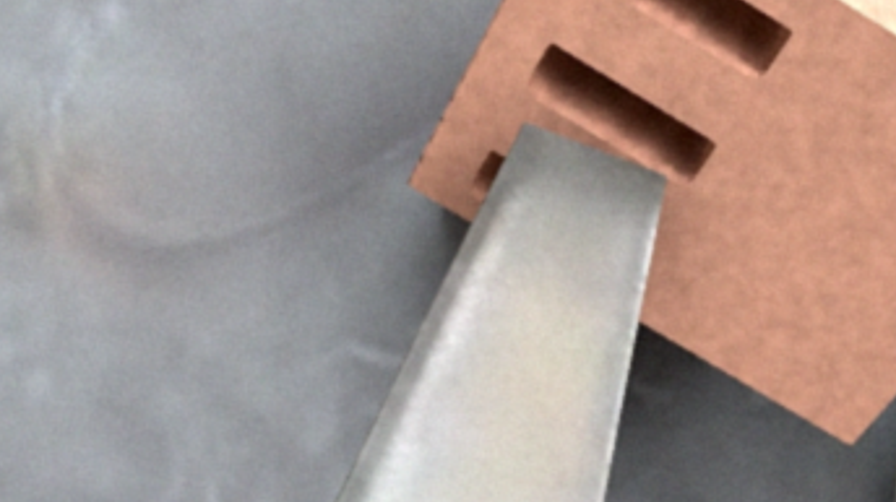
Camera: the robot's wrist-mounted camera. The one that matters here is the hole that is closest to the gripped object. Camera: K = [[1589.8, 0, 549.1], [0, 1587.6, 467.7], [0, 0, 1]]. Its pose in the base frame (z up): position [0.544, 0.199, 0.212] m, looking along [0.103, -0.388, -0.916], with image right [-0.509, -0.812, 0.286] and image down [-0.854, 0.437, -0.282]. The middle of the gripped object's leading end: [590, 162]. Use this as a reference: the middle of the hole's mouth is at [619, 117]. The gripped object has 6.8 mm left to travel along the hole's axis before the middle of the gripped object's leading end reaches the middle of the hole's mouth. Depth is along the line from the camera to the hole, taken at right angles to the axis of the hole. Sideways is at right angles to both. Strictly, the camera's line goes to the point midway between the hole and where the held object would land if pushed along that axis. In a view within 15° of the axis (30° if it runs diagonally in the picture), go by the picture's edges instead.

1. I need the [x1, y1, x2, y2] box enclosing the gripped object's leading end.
[513, 120, 668, 203]
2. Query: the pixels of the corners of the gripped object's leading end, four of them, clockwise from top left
[522, 120], [668, 175], [656, 203], [513, 149]
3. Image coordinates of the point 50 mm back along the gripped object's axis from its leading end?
[487, 465]
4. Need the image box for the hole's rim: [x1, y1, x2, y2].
[522, 41, 718, 190]
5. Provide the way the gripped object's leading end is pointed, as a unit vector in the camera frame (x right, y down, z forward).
[0.19, -0.66, 0.73]
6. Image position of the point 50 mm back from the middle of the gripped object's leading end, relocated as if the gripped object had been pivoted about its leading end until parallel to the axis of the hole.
[454, 437]
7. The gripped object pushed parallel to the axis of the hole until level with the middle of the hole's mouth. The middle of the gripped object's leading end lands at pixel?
[604, 134]
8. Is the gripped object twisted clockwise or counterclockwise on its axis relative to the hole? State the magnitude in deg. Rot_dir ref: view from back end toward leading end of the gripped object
Counterclockwise, 9°
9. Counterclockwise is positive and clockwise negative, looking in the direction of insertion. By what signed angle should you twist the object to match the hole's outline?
-9°
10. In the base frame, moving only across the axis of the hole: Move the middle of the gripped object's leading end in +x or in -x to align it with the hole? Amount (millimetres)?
+x, 0.3 mm
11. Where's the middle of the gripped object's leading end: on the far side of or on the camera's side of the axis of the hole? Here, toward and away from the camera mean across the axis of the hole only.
Far side
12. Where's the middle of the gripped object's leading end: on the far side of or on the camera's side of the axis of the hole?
Far side
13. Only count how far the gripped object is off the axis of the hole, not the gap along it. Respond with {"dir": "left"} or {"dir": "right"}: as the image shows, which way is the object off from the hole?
{"dir": "left"}
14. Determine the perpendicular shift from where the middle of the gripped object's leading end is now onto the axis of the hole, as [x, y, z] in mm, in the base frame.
[0.3, -1.3, 2.5]
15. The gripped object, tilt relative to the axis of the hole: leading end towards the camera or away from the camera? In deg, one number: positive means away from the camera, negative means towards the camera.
-1
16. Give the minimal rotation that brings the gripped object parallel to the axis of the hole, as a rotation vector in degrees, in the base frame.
[0, 2, -4]
